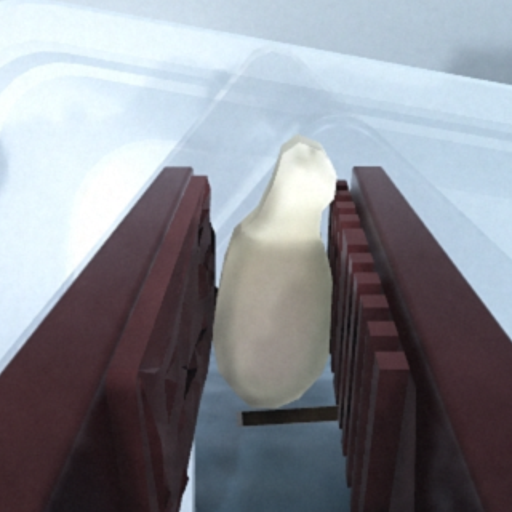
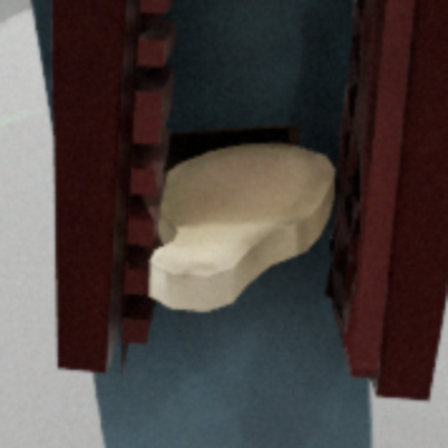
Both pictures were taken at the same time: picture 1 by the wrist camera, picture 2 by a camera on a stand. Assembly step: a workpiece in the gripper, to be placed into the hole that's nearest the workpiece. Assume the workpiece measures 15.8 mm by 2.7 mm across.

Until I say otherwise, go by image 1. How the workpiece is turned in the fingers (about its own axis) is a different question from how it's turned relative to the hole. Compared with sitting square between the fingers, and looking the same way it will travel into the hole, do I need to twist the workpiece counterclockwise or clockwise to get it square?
clockwise
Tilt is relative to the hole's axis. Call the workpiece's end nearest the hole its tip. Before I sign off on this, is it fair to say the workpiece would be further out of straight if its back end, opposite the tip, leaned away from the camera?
No
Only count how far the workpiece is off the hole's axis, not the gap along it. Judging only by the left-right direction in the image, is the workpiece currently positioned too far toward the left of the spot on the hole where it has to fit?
Yes
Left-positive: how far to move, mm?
-5.4 mm
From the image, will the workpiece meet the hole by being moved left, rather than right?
No
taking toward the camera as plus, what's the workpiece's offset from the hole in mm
+1.5 mm
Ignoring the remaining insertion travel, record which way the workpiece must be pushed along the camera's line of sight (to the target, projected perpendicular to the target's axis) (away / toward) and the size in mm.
Away, 1.5 mm
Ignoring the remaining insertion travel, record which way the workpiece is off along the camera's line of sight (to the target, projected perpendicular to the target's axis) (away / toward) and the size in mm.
Toward, 1.5 mm
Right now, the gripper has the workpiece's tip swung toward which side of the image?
Left
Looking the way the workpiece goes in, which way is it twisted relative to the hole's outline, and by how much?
Counterclockwise, 2°
